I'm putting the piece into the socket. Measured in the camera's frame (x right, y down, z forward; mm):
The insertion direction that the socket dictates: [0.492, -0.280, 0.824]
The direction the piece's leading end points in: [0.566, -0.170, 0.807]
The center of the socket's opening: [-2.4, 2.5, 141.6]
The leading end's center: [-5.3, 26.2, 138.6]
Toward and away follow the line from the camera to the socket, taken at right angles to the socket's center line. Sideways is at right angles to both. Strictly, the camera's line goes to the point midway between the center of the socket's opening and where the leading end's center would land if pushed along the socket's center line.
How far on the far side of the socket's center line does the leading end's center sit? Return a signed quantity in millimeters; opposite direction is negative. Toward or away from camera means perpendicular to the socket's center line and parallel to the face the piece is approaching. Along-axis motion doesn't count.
12
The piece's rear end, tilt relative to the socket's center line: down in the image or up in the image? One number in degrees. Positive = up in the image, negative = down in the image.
8
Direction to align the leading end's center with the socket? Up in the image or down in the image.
up
